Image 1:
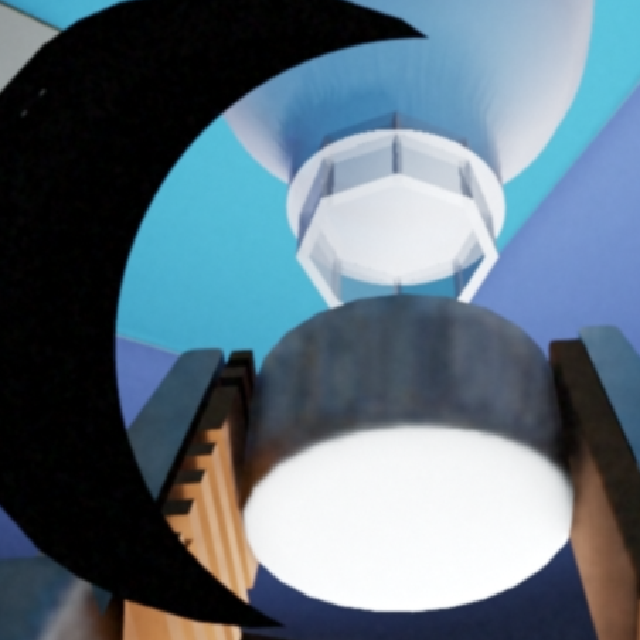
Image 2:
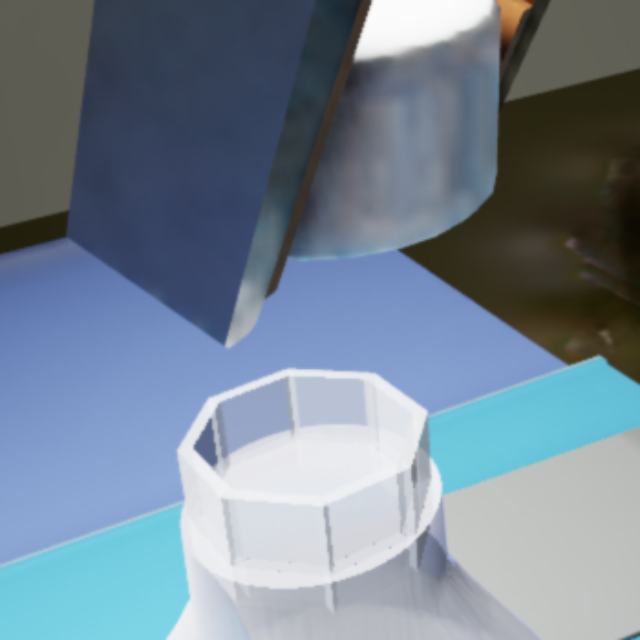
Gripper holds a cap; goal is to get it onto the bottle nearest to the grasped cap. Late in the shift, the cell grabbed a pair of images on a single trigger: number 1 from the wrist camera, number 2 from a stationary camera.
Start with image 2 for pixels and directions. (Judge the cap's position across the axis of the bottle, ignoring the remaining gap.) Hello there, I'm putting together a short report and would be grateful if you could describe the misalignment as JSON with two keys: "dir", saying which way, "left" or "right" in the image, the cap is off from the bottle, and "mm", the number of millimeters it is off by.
{"dir": "right", "mm": 3.8}
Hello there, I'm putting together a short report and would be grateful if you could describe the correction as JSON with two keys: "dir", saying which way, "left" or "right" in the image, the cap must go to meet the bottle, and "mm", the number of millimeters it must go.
{"dir": "left", "mm": 3.8}
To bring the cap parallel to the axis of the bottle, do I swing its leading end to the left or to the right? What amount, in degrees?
Right, 3°
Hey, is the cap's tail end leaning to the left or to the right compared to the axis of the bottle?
Right
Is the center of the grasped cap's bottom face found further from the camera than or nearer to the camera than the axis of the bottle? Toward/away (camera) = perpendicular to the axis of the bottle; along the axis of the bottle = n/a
Nearer
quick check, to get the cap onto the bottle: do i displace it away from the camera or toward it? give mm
away from the camera, 3.6 mm
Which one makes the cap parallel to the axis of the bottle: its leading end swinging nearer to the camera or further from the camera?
Nearer
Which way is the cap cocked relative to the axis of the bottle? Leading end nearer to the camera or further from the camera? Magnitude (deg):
Further, 2°
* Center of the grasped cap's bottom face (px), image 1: [406, 399]
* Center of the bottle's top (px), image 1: [398, 257]
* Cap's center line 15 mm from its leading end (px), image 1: [410, 524]
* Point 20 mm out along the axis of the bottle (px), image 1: [401, 383]
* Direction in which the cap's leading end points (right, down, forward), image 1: [-0.08, -0.75, 0.65]
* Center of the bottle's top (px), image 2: [303, 430]
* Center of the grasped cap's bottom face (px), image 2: [318, 186]
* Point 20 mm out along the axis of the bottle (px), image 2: [281, 242]
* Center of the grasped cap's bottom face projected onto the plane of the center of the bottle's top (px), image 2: [345, 446]
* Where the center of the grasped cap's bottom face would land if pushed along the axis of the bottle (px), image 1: [401, 224]
